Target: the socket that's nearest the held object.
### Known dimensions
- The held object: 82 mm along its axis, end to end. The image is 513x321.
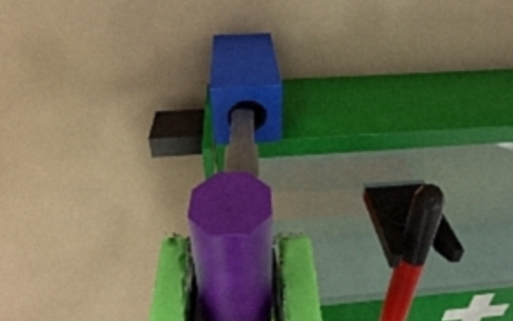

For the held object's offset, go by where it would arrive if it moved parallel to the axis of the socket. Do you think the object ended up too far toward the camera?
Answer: Yes
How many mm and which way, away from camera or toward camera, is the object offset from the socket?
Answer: 3.0 mm toward the camera.
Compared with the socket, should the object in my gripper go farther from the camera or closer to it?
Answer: It should go farther from the camera.
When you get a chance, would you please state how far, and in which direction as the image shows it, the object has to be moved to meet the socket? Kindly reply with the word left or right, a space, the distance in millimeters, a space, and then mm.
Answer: right 1.6 mm
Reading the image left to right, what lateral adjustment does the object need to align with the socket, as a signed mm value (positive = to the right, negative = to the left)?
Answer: +1.6 mm
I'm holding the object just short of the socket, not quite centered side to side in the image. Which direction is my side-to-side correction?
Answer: Rightward.
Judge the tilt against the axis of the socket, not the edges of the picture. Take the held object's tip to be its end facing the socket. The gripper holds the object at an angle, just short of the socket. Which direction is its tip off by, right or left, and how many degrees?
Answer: Right, 2.9 degrees
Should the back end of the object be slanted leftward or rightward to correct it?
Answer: It should be slanted rightward.
